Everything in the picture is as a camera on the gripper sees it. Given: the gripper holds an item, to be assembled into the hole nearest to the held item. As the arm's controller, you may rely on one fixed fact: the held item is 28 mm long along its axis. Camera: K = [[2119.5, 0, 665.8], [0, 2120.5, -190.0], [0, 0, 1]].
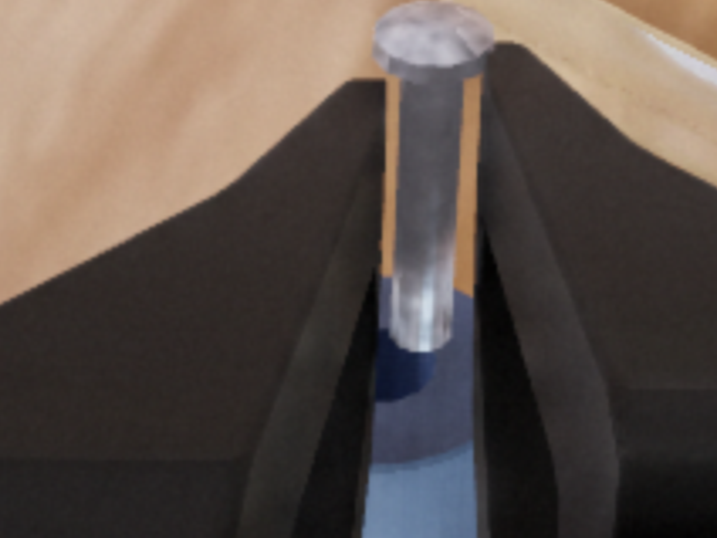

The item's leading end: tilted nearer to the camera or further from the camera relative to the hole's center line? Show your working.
If it were straight, the item would be seen about 52° from end-on
It's seen about 49° from end-on
Its tail end leans 52 - 49 = 3° nearer to the camera, so its leading end points further from the camera
Answer: further

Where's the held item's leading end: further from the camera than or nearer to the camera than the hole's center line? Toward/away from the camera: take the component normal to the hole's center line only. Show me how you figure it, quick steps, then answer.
Leading end at (420, 331), hole at (378, 364)
Gap along the axis ≈ 7.0 mm
Pushed straight in, it lands at (417, 405)
Its miss has a component of 41.0 px nearer to the camera
Scale that way ≈ 8.61 px/mm
Offset = 41.0 / 8.61 = 4.8 mm
Answer: nearer

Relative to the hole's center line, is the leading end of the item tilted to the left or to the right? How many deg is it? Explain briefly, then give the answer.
Leading end at (420, 331)
20 mm back along its center line: (431, 110)
If it were straight, that would be at (428, 103)
The difference has a component of 2.2 px to the right
At about 14.22 px/mm, that's 2.2 / 14.22 = 0.2 mm
Its tail end leans asin(0.2 / 20) = 1° that way, so its leading end points to the left
Answer: 1° left
